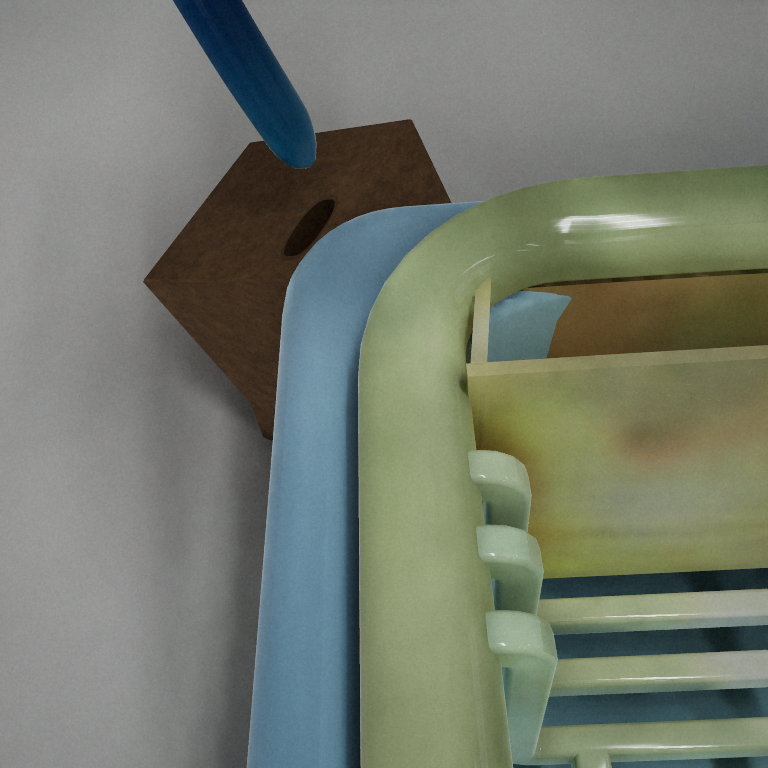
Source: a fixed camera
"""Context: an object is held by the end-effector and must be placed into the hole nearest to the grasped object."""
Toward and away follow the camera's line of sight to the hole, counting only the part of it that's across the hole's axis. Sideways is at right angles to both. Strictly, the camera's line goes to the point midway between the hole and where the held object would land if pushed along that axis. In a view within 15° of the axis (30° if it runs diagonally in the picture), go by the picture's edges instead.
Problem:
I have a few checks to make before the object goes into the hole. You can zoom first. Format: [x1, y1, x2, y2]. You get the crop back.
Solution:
[90, 0, 520, 430]
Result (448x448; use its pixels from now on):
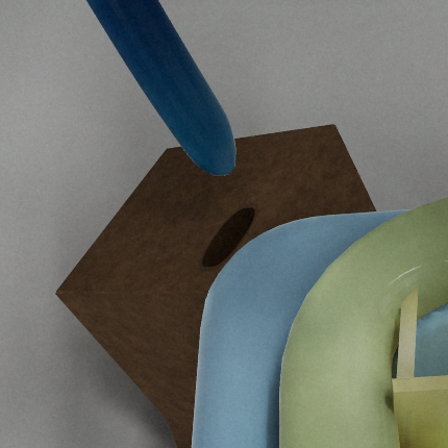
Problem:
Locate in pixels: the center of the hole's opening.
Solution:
x=228, y=236
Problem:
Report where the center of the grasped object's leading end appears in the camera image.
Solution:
x=229, y=169
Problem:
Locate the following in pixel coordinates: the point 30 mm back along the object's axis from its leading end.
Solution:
x=132, y=12
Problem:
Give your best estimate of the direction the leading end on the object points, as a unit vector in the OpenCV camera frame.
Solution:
[0.43, 0.61, 0.66]
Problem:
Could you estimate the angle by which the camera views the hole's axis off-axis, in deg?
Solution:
61°
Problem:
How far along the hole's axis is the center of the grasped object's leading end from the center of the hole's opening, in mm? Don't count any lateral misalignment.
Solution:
11 mm
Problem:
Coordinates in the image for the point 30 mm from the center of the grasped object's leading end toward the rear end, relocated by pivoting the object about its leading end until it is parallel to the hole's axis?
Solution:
x=133, y=11
